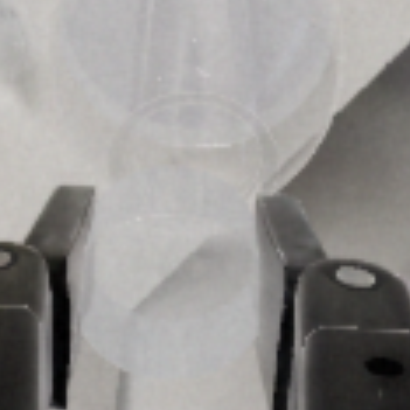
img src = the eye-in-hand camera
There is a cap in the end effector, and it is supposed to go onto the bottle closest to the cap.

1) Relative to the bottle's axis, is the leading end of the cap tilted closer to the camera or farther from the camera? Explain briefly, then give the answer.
Leading end at (171, 246)
10 mm back along its center line: (170, 275)
If it were straight, that would be at (169, 286)
The difference has a component of 9.6 px closer to the camera
At about 4.75 px/mm, that's 9.6 / 4.75 = 2.0 mm
Its tail end leans asin(2.0 / 10) = 12° that way, so its leading end points farther from the camera
Answer: Farther
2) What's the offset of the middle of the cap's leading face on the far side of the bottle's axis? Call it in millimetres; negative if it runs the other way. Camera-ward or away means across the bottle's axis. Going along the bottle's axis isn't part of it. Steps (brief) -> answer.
Leading end at (171, 246), bottle at (192, 171)
Gap along the axis ≈ 23.5 mm
Pushed straight on, it lands at (176, 169)
Its miss has a component of 1.9 px closer to the camera
Scale that way ≈ 4.3 px/mm
Offset = 1.9 / 4.3 = 0.4 mm
Answer: -0.4
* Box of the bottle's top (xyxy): [107, 96, 278, 238]
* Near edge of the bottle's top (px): (196, 95)
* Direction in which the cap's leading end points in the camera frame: [0.03, -0.39, 0.92]
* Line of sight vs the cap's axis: 28 deg
